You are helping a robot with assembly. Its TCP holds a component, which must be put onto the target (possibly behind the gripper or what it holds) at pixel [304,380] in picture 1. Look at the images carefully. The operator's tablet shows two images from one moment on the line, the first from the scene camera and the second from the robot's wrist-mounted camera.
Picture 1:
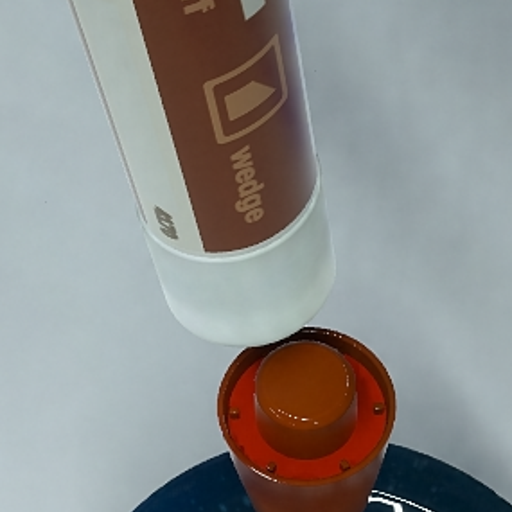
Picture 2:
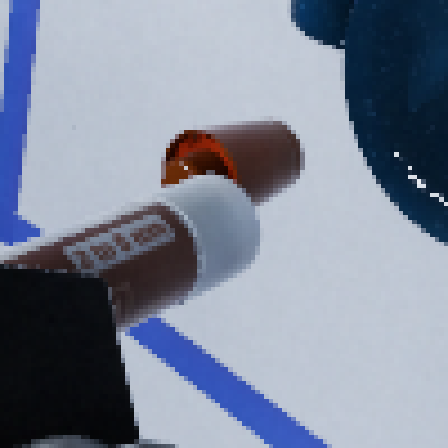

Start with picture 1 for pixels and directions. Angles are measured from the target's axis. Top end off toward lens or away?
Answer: away
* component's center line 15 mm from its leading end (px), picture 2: [162, 249]
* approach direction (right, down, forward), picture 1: [0.18, 0.45, 0.87]
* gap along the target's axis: 3.4 mm
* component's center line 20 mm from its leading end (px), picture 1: [220, 159]
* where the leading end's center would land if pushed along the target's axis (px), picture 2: [230, 220]
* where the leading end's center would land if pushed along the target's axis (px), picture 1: [250, 290]

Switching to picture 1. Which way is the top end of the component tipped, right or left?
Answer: It's tipped left.

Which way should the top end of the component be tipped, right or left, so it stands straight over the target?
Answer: It should be tipped right.

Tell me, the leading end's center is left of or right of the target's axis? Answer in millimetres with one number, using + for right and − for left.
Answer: -4.9

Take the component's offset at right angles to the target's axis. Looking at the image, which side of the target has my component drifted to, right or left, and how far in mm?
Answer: Left, 4.9 mm
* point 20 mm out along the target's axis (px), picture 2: [97, 217]
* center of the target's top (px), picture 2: [179, 188]
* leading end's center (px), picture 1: [248, 274]
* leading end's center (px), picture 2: [217, 225]
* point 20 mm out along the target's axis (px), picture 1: [300, 282]

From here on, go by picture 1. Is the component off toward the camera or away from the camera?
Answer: away from the camera

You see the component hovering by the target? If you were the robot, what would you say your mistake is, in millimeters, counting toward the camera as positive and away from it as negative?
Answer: -11.2 mm

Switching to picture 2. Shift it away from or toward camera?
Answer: Away

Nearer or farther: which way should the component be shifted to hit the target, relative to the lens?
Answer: Farther
